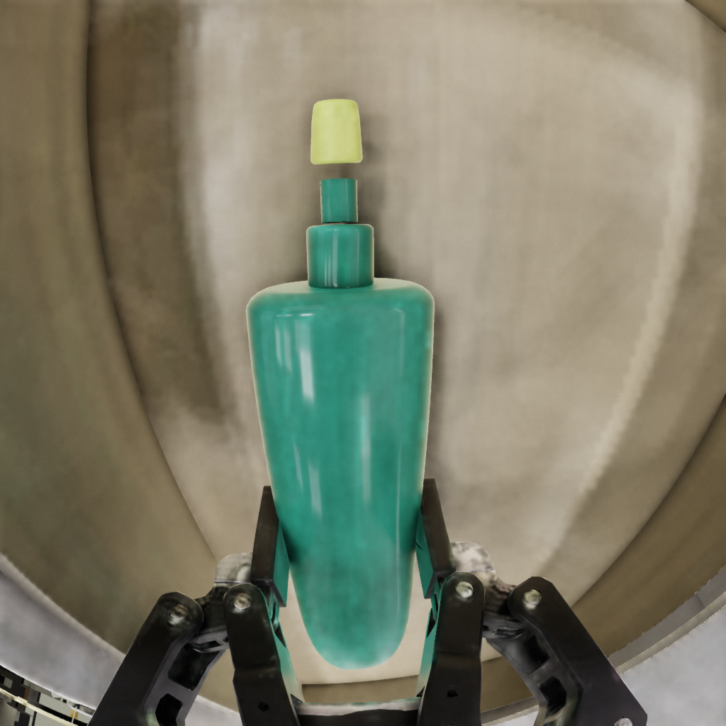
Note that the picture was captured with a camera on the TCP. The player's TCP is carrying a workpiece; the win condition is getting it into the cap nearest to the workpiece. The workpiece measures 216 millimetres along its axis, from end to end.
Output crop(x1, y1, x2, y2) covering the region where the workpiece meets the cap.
crop(260, 140, 400, 280)
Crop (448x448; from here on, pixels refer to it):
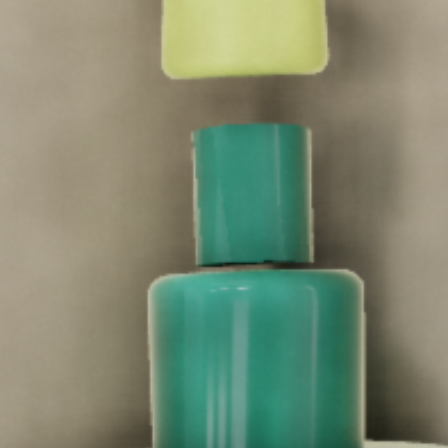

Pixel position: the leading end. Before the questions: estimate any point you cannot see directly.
(251, 131)

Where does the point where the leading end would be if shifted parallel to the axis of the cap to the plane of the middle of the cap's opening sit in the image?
(249, 74)

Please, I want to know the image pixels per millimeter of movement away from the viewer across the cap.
0.1

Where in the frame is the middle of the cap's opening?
(245, 75)

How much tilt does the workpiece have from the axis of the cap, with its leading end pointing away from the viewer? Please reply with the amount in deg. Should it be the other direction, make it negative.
10.6

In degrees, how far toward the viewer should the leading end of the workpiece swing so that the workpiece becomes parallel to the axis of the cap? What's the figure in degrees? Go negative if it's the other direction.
10.6

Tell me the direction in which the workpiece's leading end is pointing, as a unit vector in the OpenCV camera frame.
[-0.02, -0.94, -0.35]

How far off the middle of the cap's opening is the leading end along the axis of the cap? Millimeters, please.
4.3 mm
